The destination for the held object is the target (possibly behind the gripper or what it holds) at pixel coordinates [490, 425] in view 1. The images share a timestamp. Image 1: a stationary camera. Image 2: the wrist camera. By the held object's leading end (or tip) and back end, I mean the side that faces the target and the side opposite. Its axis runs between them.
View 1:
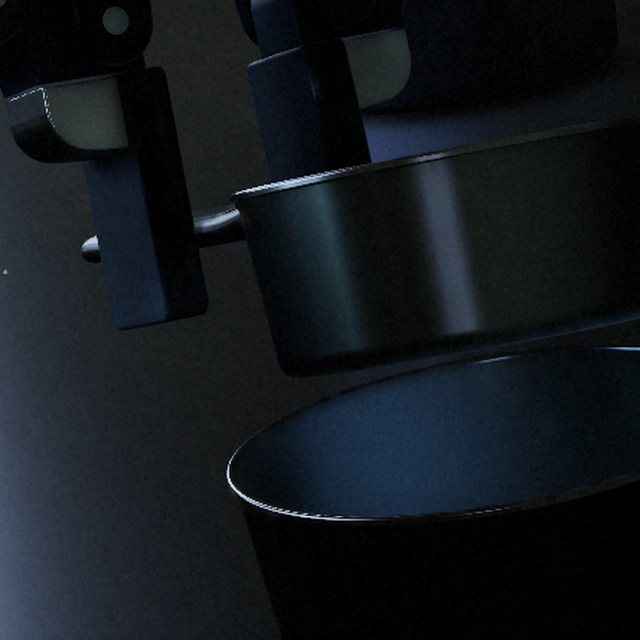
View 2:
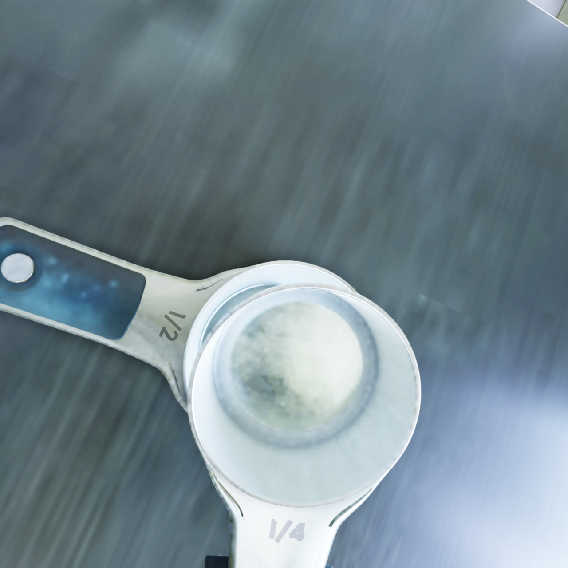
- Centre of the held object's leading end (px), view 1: [479, 344]
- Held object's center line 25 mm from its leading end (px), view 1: [445, 161]
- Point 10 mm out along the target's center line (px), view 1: [477, 355]
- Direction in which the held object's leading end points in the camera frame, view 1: [0.18, 0.98, -0.01]
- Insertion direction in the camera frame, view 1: [0.19, 0.95, 0.23]
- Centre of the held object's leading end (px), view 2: [296, 366]
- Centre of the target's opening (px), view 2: [288, 364]
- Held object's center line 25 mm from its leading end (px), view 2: [306, 398]
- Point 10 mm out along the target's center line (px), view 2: [295, 367]
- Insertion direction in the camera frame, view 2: [-0.21, 0.09, 0.97]
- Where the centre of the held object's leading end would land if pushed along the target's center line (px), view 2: [288, 362]
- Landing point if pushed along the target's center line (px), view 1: [493, 425]
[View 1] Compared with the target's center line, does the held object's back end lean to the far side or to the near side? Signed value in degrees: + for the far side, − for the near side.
14
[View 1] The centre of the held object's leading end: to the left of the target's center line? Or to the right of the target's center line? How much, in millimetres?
0 mm
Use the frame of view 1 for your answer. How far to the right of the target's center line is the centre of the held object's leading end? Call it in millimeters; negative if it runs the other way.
0
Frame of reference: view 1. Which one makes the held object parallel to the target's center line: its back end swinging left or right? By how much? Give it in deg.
0°
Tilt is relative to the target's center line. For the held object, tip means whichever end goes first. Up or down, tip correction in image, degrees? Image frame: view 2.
Down 11°
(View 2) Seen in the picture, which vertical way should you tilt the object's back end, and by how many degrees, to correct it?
Up, 11°
